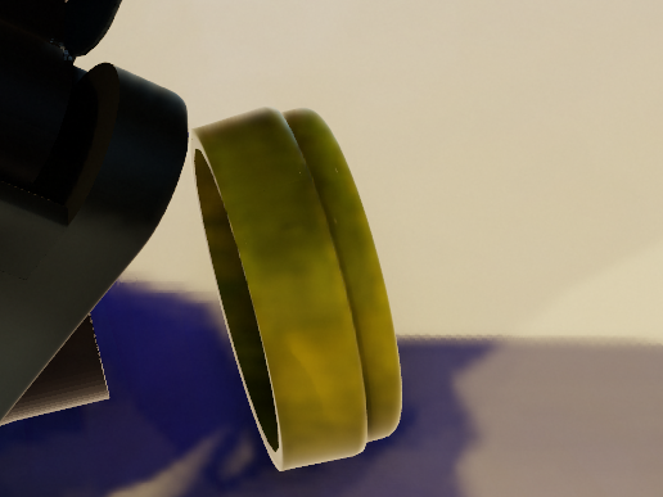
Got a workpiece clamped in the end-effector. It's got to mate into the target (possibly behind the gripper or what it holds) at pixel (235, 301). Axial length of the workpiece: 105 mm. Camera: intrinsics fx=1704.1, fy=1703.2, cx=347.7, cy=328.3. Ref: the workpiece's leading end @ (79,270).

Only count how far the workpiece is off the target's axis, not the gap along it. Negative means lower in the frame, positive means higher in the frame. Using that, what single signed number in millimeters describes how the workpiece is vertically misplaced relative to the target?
+8 mm
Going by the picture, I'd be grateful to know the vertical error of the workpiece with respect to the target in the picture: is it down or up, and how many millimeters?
Up, 8 mm
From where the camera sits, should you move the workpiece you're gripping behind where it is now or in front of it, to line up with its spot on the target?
In front
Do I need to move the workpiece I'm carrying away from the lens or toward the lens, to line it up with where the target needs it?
I need to move it toward the lens.
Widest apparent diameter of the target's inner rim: 312 px
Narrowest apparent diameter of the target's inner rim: 29 px
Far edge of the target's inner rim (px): (221,301)
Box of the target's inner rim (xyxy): [194, 148, 278, 451]
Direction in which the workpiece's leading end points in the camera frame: [0.96, -0.23, 0.14]
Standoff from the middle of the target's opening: 16 mm
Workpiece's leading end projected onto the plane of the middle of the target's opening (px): (208,238)
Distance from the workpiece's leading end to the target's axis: 15 mm
